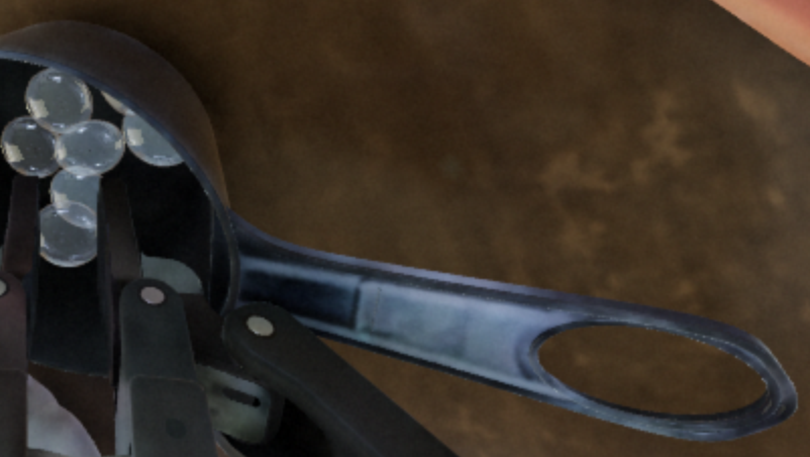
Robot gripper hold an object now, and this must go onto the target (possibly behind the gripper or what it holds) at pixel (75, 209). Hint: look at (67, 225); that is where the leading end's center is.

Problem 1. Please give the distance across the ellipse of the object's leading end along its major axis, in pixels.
67 px
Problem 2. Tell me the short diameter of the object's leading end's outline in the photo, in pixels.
55 px
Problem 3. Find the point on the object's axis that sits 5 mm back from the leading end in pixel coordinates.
(67, 237)
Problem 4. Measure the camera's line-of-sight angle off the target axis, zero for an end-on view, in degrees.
44°
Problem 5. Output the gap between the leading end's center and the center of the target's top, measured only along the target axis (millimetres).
6.8 mm
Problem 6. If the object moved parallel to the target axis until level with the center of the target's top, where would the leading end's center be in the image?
(75, 209)
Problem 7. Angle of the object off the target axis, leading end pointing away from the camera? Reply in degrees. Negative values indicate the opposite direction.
11
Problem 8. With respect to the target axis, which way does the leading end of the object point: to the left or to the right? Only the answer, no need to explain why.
left
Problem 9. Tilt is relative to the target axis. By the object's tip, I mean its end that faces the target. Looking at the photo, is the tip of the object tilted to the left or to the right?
To the left.
